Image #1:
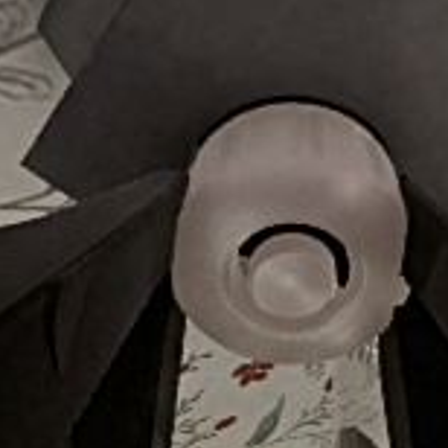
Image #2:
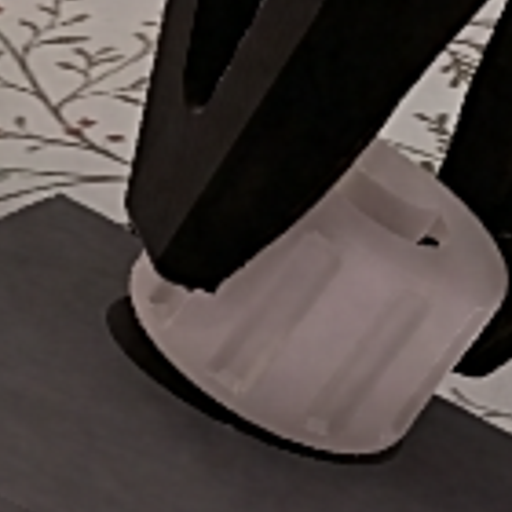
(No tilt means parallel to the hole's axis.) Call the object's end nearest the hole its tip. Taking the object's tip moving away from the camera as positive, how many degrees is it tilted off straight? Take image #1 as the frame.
10°

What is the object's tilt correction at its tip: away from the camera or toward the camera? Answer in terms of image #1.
The tip needs 10° toward the camera.

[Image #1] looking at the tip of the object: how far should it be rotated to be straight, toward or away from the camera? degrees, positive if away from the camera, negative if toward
-10°
